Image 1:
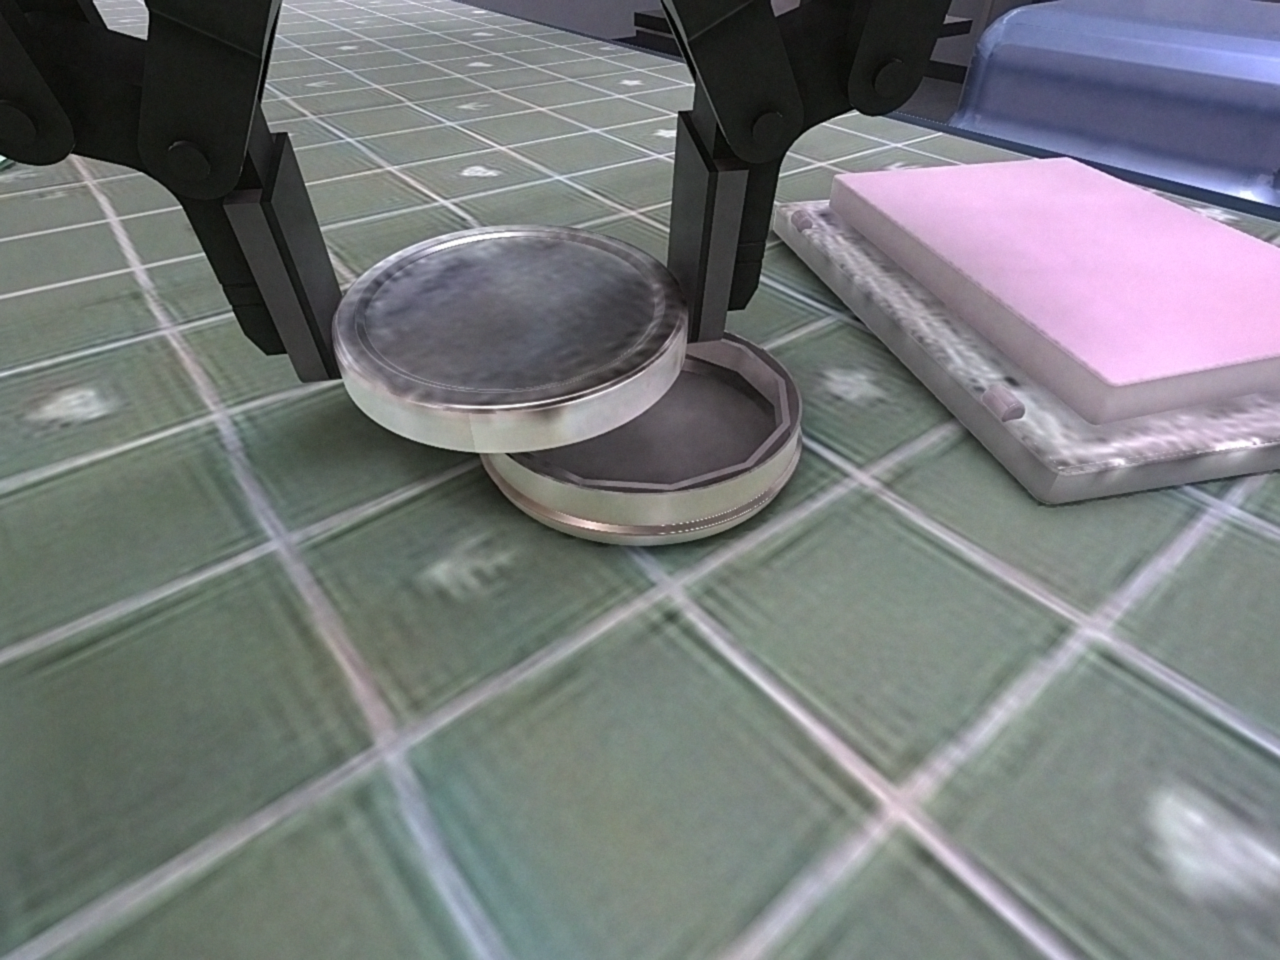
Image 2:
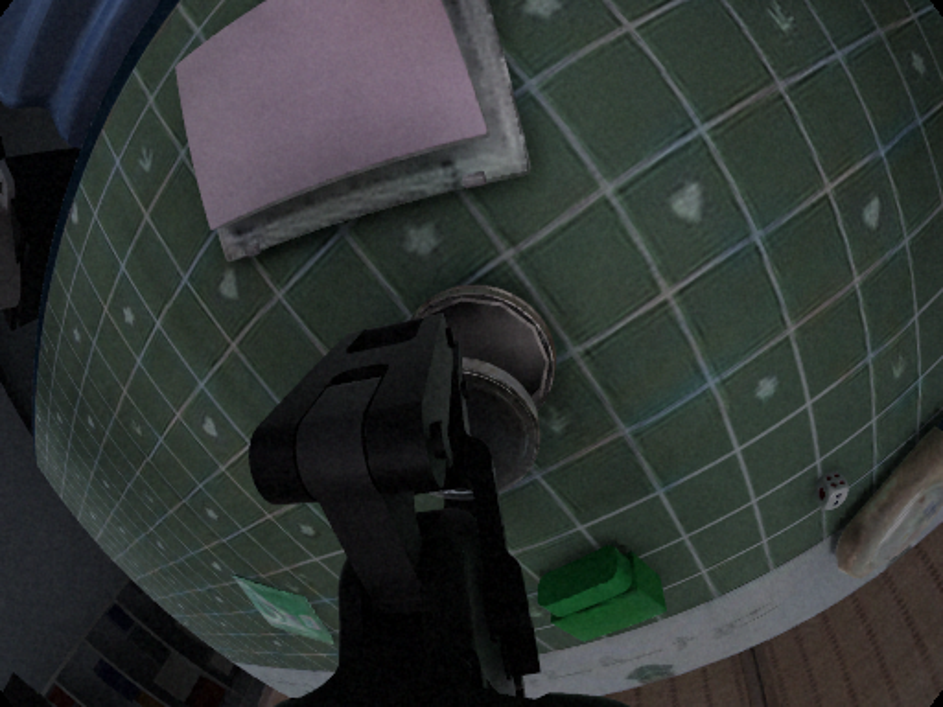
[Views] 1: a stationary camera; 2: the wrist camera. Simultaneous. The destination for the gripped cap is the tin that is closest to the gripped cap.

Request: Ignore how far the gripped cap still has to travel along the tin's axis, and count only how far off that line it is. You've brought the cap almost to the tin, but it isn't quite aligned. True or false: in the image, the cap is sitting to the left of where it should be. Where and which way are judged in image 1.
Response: True

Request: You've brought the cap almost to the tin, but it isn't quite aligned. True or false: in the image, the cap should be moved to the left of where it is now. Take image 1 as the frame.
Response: False

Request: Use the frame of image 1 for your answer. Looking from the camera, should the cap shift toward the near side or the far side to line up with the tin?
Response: Near side

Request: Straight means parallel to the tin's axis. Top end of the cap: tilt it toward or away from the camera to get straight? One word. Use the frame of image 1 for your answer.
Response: away

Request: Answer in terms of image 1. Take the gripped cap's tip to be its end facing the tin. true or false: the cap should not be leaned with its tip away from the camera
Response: true
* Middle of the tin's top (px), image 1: x=640, y=390
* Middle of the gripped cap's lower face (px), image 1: x=517, y=340
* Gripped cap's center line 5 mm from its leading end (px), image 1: x=515, y=318
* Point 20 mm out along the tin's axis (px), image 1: x=642, y=297
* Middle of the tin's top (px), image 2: x=474, y=369
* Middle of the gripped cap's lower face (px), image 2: x=458, y=429
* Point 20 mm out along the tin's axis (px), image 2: x=466, y=393
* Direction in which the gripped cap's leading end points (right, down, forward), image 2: [0.07, -0.40, 0.91]
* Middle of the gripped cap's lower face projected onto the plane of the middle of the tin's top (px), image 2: x=461, y=419
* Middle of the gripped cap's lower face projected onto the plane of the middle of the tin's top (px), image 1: x=521, y=375
